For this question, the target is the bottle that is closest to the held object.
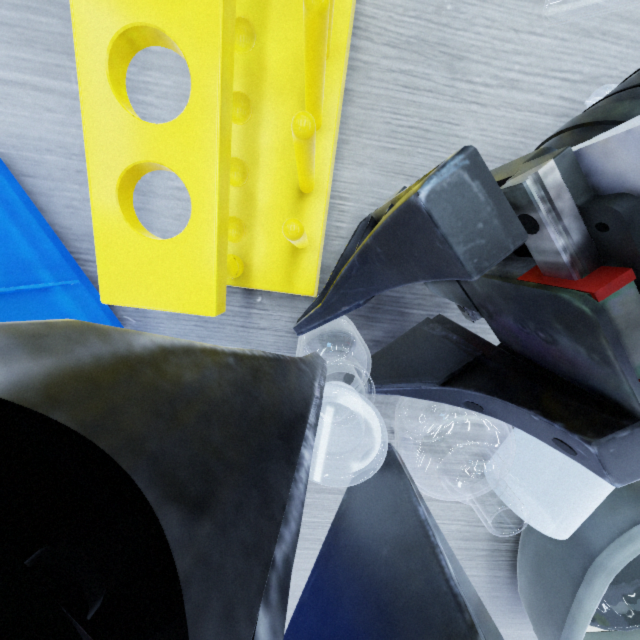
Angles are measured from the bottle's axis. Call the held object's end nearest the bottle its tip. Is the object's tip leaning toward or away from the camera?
It's leaning away from the camera.
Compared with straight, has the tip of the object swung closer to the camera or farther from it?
farther
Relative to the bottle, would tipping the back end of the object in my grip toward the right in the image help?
Yes
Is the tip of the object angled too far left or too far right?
Too far right
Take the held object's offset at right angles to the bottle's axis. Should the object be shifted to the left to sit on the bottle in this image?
No
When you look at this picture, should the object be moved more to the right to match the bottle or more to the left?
right
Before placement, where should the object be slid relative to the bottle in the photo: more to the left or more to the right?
It should be slid more to the right.
